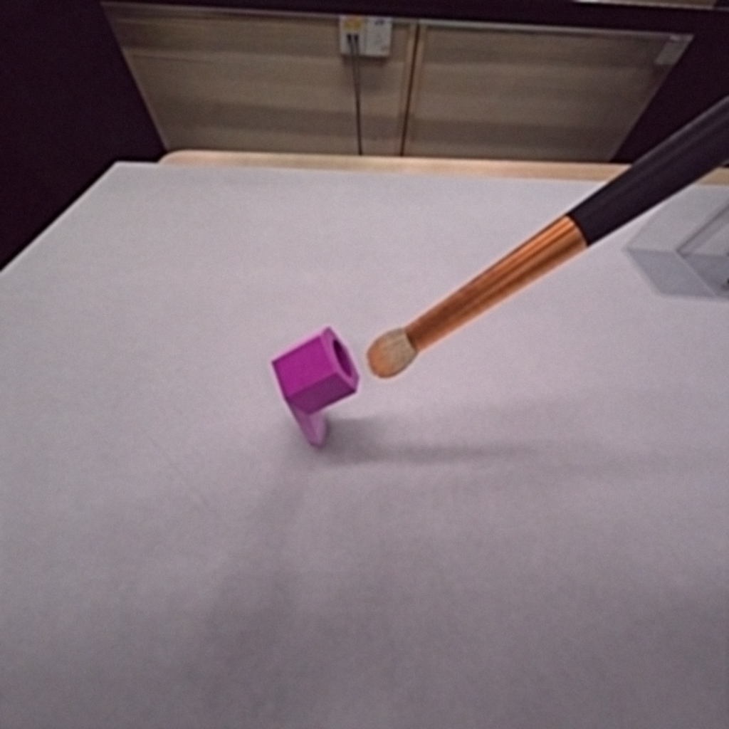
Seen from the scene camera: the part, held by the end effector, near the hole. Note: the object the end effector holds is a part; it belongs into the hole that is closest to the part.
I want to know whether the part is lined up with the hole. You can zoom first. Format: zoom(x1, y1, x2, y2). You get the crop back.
zoom(280, 300, 500, 520)
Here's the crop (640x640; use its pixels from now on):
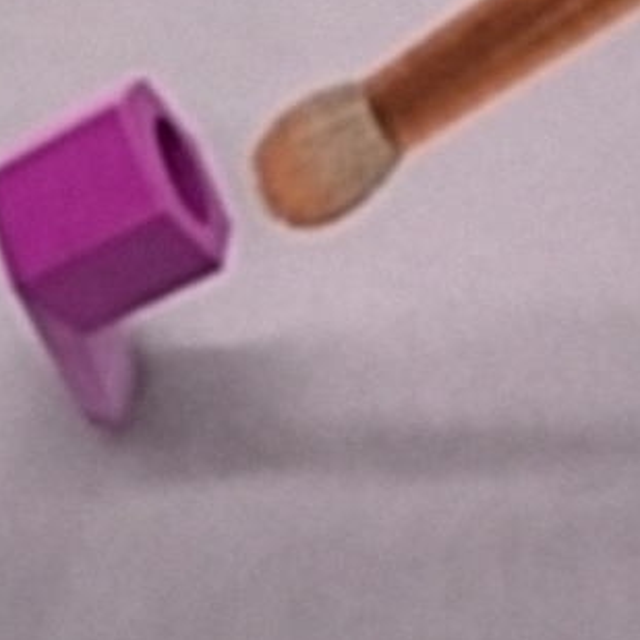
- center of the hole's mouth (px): [182, 169]
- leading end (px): [264, 193]
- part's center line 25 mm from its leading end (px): [480, 50]
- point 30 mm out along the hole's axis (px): [438, 37]
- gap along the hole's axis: 7.9 mm
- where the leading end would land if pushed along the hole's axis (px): [196, 227]

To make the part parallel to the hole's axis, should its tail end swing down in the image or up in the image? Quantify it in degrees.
down, 7°

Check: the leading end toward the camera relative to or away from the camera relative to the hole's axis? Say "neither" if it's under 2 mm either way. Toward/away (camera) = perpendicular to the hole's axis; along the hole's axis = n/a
toward

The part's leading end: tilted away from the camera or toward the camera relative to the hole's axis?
away

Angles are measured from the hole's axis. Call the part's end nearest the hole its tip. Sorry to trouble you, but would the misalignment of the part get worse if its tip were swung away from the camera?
Yes
